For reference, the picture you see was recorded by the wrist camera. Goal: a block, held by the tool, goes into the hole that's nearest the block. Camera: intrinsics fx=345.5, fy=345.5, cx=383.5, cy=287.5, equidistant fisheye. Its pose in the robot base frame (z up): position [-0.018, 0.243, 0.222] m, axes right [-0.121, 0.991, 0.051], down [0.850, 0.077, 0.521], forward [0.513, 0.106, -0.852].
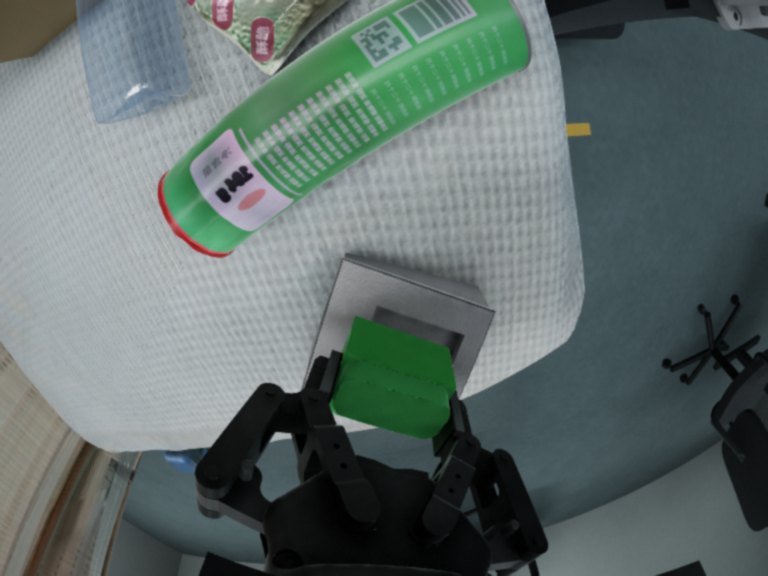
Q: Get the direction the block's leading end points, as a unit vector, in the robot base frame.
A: [0.13, 0.12, -0.98]
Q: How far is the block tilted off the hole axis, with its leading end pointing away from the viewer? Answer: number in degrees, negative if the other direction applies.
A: -16
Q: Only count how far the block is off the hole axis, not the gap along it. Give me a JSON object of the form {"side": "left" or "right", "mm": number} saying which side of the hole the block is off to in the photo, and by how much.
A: {"side": "left", "mm": 13.1}
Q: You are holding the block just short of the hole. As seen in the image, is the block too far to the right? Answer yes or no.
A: No
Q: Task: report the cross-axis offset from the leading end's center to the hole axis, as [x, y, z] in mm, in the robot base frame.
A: [-1.7, 12.9, 0.9]
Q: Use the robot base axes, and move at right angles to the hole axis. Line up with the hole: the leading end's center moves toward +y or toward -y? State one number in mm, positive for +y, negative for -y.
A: 12.9
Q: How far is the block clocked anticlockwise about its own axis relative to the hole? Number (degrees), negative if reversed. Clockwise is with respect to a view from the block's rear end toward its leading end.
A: -2
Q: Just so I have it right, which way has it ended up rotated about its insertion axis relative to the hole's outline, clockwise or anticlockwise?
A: Clockwise
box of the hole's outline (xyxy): [348, 305, 464, 411]
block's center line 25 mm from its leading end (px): [384, 394]
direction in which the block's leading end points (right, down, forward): [0.05, -0.40, 0.92]
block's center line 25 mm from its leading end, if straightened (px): [385, 383]
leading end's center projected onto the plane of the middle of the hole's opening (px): [386, 361]
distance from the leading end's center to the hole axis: 13.1 mm
